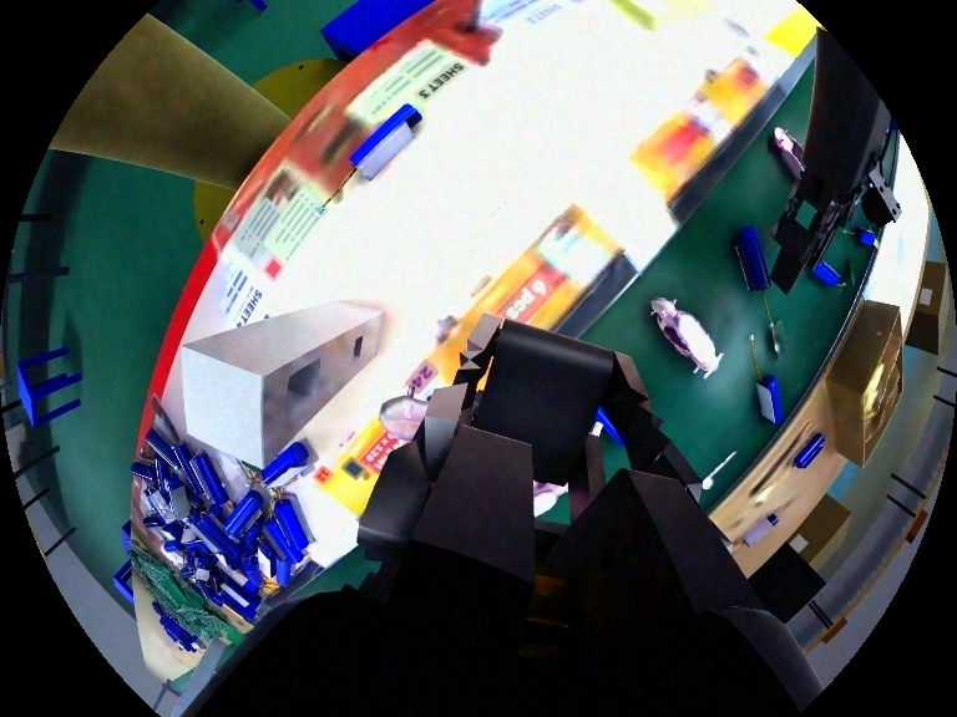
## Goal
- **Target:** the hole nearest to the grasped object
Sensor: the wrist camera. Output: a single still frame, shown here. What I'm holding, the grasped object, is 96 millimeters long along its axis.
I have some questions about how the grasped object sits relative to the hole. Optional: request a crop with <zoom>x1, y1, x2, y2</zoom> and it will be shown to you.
<zoom>210, 280, 440, 510</zoom>
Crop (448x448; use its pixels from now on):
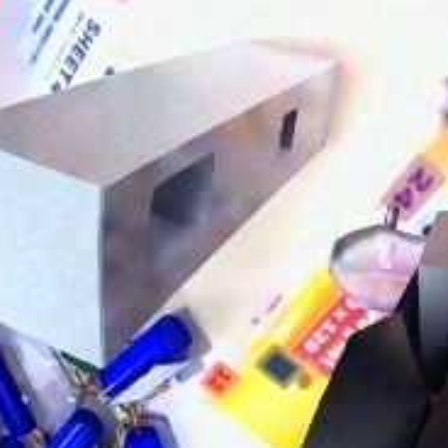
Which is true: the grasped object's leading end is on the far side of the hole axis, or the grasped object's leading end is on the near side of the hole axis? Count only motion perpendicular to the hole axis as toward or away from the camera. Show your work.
Leading end at (331, 255), hole at (182, 211)
Gap along the axis ≈ 36.2 mm
Pushed straight in, it lands at (171, 207)
Its miss has a component of 11.2 px to the near side
Scale that way ≈ 1.77 px/mm
Offset = 11.2 / 1.77 = 6.3 mm
=> Near side
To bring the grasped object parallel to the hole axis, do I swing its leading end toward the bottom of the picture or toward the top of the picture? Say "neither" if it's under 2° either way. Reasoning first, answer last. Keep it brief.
Leading end at (331, 255)
10 mm back along its center line: (379, 265)
If it were straight, that would be at (378, 268)
The difference has a component of 3.1 px toward the top of the picture
At about 4.94 px/mm, that's 3.1 / 4.94 = 0.6 mm
Its rear end leans asin(0.6 / 10) = 3° that way, so its leading end points toward the bottom of the picture
=> Up
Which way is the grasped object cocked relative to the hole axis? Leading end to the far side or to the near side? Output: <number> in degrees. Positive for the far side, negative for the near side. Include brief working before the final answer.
If it were straight, the grasped object would be seen about 81° from end-on
It's seen about 88° from end-on
Its rear end leans 88 - 81 = 7° to the far side, so its leading end points to the near side
=> -7
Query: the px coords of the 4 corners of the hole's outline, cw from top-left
(150, 189), (217, 147), (207, 228), (145, 284)
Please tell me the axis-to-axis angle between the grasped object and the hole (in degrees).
7
